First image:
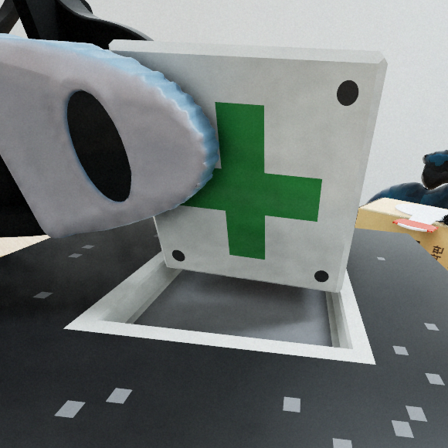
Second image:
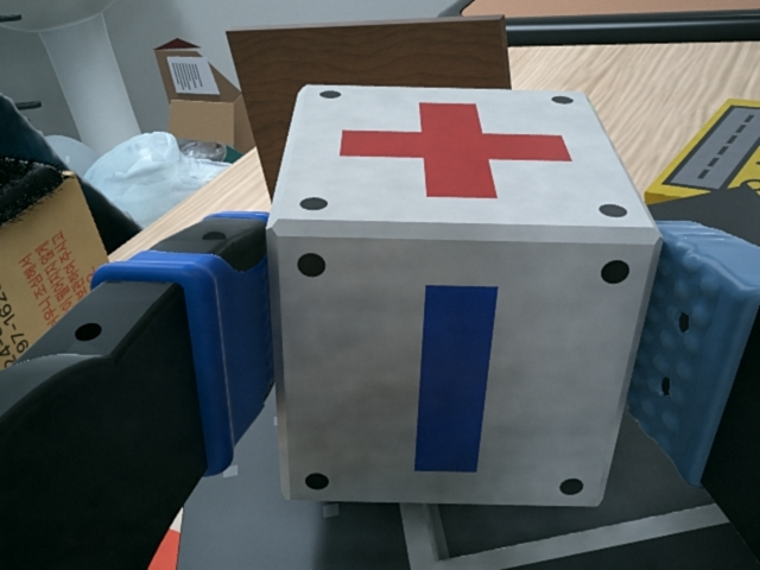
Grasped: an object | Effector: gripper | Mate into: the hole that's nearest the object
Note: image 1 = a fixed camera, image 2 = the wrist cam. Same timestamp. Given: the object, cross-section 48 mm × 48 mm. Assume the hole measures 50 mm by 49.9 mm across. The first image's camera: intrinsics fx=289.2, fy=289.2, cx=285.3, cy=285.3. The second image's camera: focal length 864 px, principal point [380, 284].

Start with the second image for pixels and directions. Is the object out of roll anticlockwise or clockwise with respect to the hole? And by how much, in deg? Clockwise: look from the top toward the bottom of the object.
clockwise, 7°
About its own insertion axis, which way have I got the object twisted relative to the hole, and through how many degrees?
Clockwise, through 7 degrees.
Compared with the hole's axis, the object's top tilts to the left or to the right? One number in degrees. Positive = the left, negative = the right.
-11
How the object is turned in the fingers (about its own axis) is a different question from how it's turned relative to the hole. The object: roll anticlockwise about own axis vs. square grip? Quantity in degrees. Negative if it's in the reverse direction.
1
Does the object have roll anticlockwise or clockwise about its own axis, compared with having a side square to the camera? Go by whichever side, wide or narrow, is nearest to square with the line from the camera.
anticlockwise
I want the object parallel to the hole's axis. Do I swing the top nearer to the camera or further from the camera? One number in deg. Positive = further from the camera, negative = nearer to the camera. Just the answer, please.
1
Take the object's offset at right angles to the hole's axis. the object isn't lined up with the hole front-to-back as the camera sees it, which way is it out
back, away from the camera
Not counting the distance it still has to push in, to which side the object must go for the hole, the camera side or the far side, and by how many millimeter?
To the camera side, 1.1 mm.
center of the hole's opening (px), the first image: [247, 278]
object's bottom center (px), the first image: [269, 239]
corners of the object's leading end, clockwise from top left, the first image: [225, 202], [346, 217], [340, 297], [163, 270]
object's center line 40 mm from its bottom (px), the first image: [270, 92]
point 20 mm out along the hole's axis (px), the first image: [249, 204]
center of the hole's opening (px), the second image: [555, 416]
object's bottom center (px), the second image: [434, 403]
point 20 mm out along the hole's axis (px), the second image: [547, 321]
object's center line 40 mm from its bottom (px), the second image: [450, 195]
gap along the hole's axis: 5.0 mm
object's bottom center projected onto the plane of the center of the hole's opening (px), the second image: [438, 425]
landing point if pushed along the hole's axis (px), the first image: [268, 253]
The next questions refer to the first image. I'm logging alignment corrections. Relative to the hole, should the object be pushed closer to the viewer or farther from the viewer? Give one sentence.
It should be pushed closer to the viewer.
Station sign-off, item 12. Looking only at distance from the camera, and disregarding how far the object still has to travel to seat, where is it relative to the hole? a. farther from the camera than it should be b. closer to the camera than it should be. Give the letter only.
a
